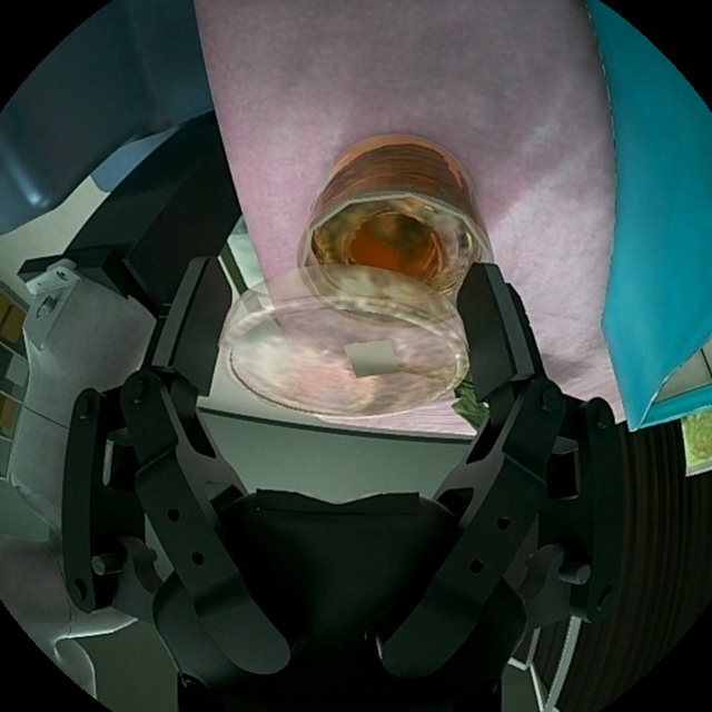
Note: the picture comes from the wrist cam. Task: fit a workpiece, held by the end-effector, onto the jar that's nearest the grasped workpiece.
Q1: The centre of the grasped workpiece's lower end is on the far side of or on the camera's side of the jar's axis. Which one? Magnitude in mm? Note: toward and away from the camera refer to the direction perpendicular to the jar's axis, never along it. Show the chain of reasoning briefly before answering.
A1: Leading end at [343, 354], jar at [395, 273]
Gap along the axis ≈ 38.2 mm
Pushed straight on, it lands at [355, 275]
Its miss has a component of 6.3 px away from the camera
Scale that way ≈ 1.54 px/mm
Offset = 6.3 / 1.54 = 4.1 mm
So: Far side, 4.1 mm

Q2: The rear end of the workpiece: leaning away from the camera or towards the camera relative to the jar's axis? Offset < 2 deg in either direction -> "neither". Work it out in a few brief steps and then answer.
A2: If it were straight, the workpiece would be seen about 64° from end-on
It's seen about 60° from end-on
Its rear end leans 64 - 60 = 4° towards the camera, so its leading end points away from the camera
So: Towards
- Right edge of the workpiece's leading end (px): [458, 356]
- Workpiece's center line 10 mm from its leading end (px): [342, 378]
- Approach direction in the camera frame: [0.11, -0.89, 0.44]
